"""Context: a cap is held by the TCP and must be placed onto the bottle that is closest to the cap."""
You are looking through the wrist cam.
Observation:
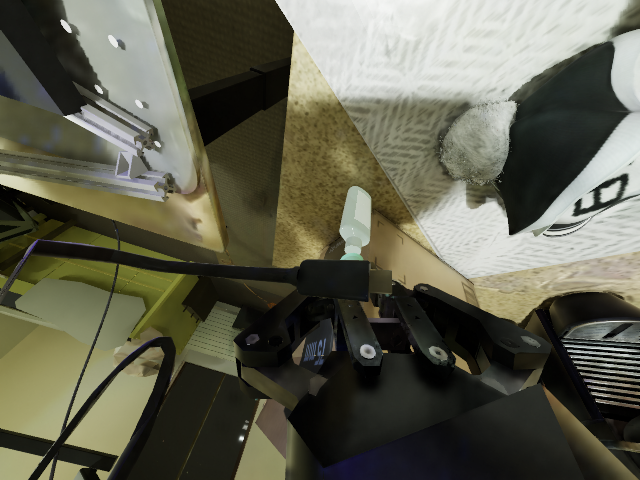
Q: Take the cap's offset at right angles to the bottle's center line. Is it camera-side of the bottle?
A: Yes.
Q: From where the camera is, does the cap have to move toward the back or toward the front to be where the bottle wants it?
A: back
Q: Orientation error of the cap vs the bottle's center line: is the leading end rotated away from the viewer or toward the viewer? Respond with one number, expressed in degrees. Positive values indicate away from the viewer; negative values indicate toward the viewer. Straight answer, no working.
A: 14
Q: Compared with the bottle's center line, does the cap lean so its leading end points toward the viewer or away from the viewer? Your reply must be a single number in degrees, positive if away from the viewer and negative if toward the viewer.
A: 14
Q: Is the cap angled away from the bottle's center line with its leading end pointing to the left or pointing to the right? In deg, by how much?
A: 13 degrees left
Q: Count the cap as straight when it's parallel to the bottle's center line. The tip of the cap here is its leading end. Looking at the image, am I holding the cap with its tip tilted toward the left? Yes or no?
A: Yes
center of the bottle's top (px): (352, 250)
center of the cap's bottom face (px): (351, 261)
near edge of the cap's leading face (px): (352, 252)
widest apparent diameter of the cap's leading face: 24 px
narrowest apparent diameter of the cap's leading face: 18 px
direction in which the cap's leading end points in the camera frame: [0.00, -0.57, 0.82]
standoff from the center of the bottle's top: 23 mm
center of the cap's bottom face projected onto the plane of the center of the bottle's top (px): (353, 243)
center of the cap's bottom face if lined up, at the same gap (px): (350, 268)
